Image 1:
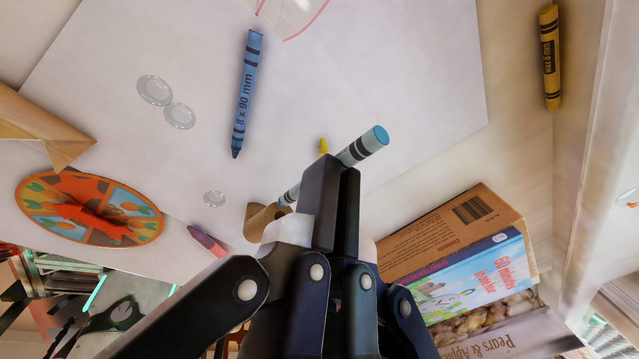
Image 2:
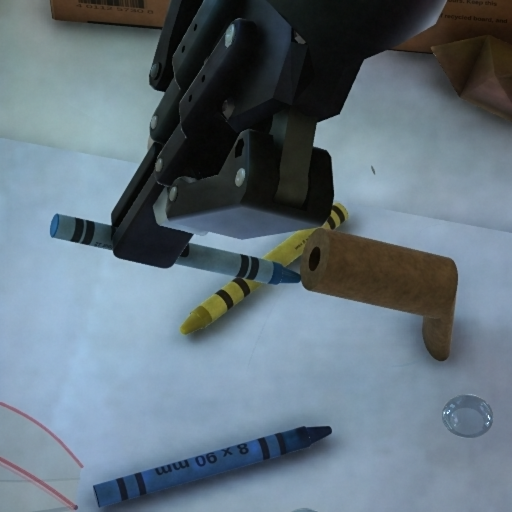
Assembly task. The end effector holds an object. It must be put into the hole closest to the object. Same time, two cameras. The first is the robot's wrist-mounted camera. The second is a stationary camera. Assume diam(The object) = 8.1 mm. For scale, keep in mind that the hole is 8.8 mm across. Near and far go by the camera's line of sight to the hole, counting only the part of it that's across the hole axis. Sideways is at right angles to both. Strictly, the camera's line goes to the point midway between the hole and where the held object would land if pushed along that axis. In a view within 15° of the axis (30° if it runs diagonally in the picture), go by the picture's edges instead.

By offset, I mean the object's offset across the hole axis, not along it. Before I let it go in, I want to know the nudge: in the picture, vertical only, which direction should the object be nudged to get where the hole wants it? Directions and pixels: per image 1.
Down

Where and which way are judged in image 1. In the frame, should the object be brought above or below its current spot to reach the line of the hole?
Below
